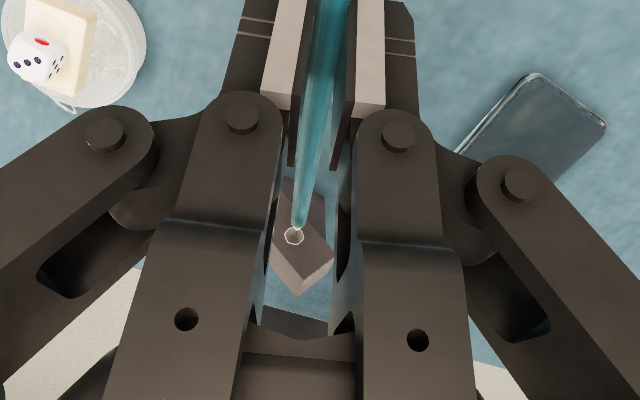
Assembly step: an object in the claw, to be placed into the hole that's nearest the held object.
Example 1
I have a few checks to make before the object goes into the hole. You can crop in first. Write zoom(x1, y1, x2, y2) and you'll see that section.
zoom(250, 170, 350, 270)
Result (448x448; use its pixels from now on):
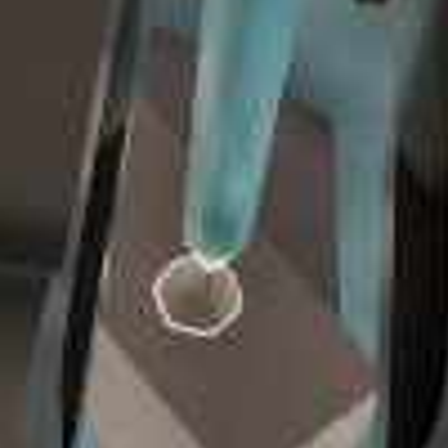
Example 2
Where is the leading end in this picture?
(209,273)
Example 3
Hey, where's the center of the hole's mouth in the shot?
(198,295)
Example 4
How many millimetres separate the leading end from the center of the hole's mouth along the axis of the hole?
5.8 mm
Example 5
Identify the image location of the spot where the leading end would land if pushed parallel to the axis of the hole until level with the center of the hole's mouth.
(203,294)
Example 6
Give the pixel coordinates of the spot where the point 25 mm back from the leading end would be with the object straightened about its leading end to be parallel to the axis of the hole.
(240,168)
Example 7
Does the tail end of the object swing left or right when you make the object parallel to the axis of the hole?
Right
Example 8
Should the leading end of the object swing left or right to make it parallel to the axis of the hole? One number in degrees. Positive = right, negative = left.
-2.3
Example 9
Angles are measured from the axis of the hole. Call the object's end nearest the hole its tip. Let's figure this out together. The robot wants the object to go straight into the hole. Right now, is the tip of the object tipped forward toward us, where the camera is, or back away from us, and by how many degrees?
Back away from us, 9.0 degrees.
